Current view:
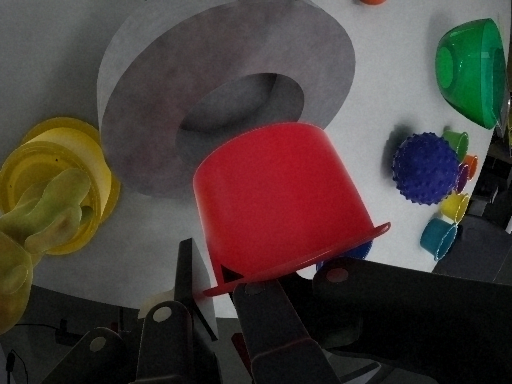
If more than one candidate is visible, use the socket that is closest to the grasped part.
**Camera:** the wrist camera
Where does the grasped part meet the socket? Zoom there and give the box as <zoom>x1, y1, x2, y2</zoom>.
<zoom>100, 60, 410, 370</zoom>
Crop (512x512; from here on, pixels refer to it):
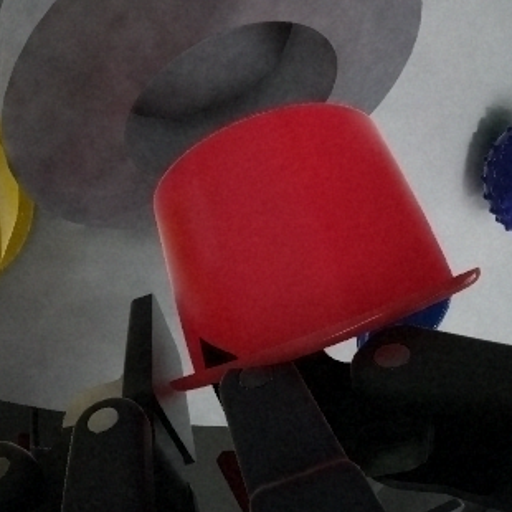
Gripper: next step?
Tilt the grasped part's back end 6.9° right, pivoting on its leading end. Then slide it straight in.
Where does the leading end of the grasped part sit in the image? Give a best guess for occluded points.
(266, 169)
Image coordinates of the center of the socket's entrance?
(237, 113)
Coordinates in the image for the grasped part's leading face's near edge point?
(236, 115)
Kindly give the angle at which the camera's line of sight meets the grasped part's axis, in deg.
65.3°
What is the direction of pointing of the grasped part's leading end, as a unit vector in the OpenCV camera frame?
[-0.31, -0.89, 0.32]
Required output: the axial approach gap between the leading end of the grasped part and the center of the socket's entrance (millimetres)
18.1 mm
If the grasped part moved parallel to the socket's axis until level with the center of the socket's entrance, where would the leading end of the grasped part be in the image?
(236, 114)
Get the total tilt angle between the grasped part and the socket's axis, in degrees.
7.0°
